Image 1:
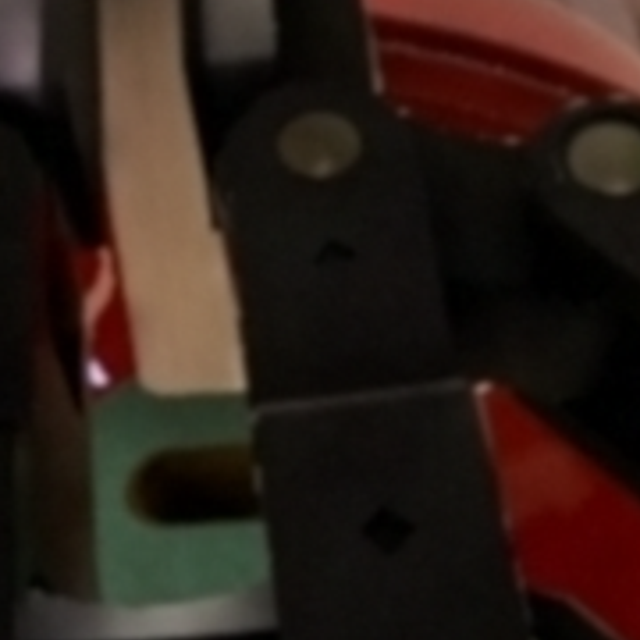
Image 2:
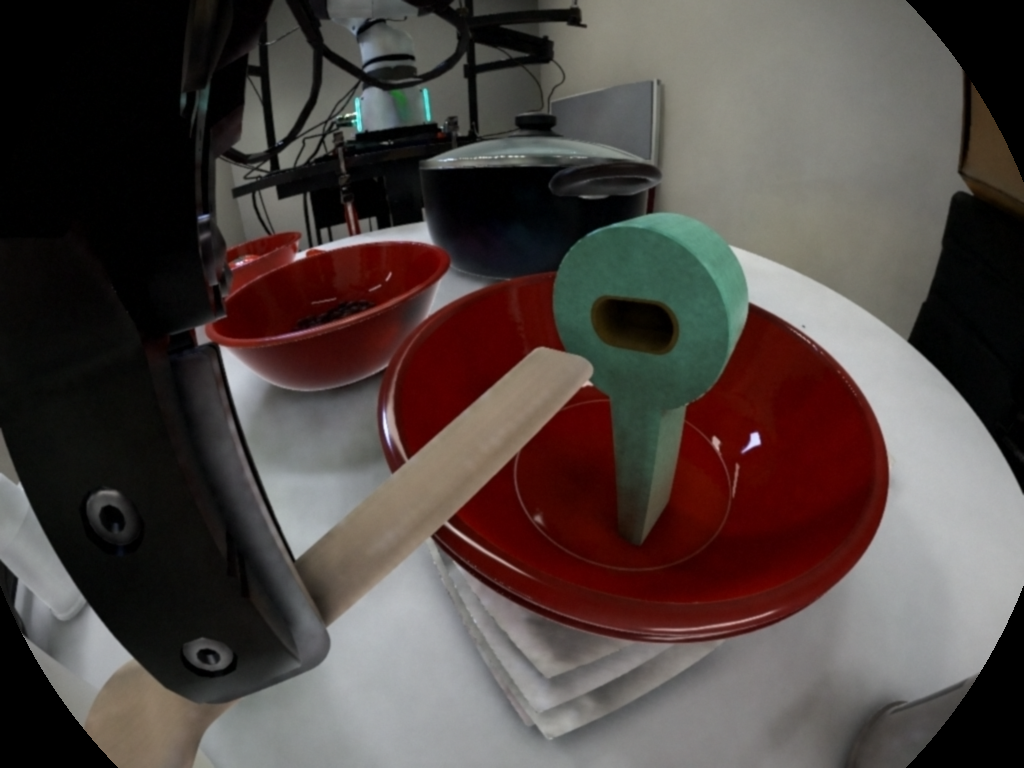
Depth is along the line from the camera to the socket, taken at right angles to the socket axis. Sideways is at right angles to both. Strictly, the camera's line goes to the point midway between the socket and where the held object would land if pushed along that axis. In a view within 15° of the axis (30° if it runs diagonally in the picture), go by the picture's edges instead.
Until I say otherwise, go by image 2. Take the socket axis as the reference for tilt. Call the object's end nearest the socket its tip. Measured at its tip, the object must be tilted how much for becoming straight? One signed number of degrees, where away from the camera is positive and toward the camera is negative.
+9°

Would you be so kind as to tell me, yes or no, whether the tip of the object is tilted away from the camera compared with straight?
No

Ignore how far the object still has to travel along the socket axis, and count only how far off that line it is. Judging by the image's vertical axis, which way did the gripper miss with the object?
Up

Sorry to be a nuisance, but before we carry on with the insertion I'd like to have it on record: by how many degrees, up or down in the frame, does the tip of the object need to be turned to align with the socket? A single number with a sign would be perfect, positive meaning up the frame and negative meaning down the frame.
-5°

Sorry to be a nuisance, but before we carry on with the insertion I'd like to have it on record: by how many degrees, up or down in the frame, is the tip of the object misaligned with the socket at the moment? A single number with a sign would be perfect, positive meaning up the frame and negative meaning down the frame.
+5°

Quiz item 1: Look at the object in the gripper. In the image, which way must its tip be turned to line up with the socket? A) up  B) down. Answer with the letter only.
B

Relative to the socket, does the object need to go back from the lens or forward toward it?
Forward toward the lens, 1 mm.

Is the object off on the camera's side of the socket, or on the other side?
the other side

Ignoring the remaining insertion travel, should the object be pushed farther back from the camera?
No.
